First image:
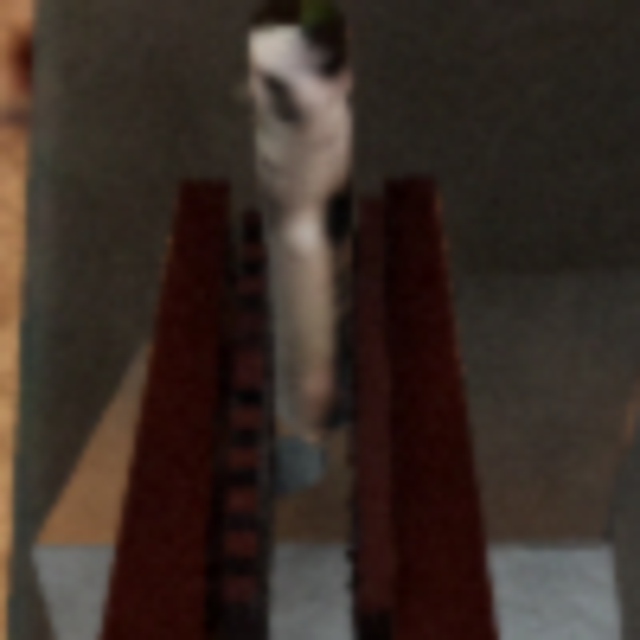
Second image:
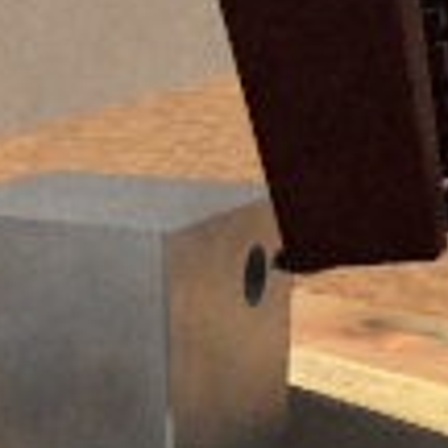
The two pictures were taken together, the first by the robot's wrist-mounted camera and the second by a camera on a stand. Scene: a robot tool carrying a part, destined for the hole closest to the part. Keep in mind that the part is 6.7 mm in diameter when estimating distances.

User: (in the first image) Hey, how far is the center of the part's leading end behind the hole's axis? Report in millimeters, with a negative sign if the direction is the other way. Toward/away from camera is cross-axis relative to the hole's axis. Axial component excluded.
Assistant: -5.2

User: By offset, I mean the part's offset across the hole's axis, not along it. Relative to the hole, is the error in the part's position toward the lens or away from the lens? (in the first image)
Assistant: Toward the lens

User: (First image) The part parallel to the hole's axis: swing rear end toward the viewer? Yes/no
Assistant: No

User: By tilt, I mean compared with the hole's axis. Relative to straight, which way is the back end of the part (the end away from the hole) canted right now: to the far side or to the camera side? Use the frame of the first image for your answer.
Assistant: Camera side

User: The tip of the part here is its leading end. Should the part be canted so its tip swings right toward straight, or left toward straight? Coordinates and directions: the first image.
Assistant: Right

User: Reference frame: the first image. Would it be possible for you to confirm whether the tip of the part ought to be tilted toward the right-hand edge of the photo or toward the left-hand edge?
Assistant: It ought to be tilted toward the right-hand edge.

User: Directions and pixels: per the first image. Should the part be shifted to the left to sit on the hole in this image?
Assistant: Yes

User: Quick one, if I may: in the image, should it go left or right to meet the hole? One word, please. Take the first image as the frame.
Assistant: left
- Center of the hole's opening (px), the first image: (274, 466)
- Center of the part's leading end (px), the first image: (317, 441)
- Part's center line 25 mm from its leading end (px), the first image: (309, 264)
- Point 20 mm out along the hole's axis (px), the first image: (234, 273)
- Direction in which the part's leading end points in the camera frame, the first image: [0.01, 0.54, 0.84]
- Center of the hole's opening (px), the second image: (255, 276)
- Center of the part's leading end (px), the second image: (271, 264)
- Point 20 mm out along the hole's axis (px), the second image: (373, 289)
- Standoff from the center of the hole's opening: 4.9 mm
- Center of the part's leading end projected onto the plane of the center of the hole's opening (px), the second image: (242, 261)
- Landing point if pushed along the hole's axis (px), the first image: (326, 487)
